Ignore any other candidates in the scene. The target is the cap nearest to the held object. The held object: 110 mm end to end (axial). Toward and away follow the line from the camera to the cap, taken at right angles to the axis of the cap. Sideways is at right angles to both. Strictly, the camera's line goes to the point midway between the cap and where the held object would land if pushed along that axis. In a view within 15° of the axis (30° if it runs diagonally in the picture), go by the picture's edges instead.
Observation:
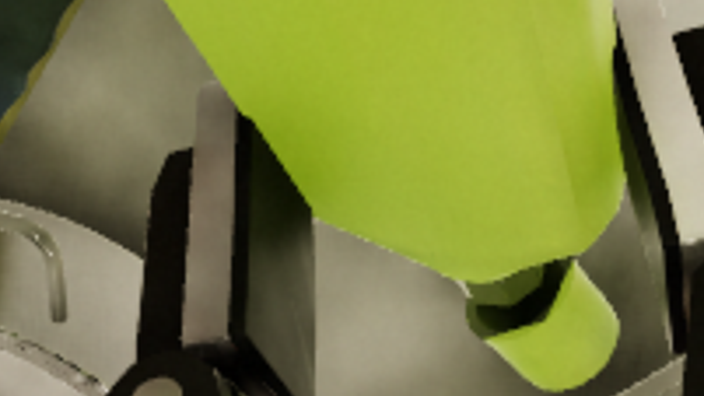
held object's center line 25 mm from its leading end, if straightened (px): (403, 159)
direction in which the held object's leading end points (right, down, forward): [0.21, 0.41, 0.89]
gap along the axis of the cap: 6.0 mm
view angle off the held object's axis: 28°
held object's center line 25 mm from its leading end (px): (467, 180)
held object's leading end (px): (499, 263)

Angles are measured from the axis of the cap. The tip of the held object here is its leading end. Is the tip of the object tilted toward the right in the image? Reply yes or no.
no

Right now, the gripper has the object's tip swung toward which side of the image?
Left
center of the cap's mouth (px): (518, 288)
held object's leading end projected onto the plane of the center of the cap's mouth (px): (520, 286)
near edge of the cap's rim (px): (542, 314)

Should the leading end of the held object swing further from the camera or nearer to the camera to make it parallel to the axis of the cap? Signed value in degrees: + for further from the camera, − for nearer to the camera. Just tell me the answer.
-25
